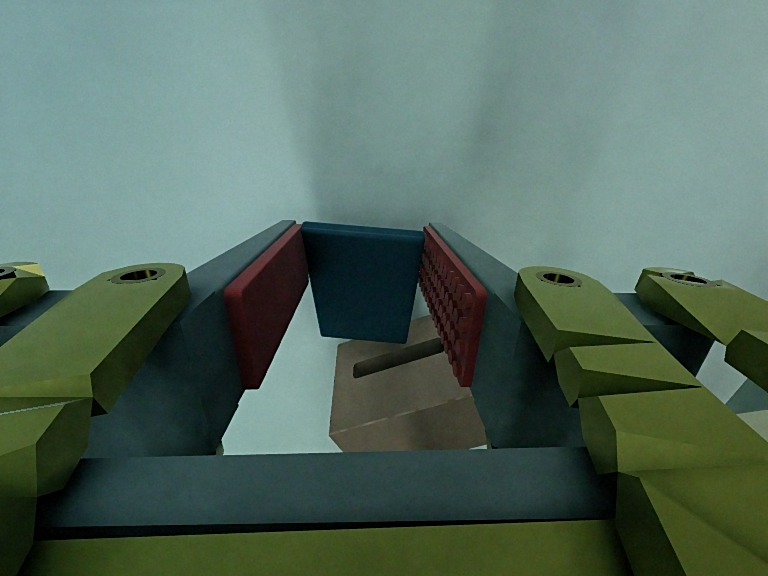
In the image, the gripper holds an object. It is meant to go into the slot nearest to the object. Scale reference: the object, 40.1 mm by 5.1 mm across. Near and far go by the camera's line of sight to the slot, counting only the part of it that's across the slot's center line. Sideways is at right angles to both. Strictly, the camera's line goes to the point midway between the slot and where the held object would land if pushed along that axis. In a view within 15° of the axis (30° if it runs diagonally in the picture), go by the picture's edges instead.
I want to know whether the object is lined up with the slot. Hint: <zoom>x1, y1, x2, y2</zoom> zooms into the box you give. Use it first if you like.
<zoom>210, 100, 520, 410</zoom>
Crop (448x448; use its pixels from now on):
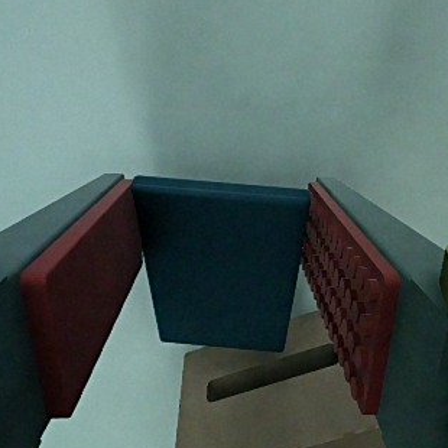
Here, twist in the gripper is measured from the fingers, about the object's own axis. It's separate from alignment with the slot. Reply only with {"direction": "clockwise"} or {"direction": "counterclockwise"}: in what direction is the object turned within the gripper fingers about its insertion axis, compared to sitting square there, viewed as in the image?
{"direction": "clockwise"}
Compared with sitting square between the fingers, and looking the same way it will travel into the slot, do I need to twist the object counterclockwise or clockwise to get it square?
counterclockwise
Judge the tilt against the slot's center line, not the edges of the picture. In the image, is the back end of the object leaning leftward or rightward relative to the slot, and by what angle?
Rightward, 16.2°
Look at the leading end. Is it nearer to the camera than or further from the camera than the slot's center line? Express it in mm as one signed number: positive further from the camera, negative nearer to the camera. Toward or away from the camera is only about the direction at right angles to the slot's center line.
+9.5
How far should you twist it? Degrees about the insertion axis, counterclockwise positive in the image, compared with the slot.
+10.0
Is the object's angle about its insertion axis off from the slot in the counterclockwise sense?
No.
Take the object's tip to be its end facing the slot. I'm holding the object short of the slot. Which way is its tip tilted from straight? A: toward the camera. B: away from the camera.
B
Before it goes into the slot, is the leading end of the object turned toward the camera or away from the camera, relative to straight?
away
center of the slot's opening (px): [270, 372]
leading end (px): [222, 342]
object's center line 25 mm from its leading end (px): [221, 293]
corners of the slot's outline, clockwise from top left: [207, 381], [333, 341], [340, 363], [206, 404]
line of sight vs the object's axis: 32.9°
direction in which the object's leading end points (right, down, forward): [-0.04, 0.67, 0.74]
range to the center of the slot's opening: 14.7 cm
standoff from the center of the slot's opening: 12.8 mm
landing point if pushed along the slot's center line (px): [237, 368]
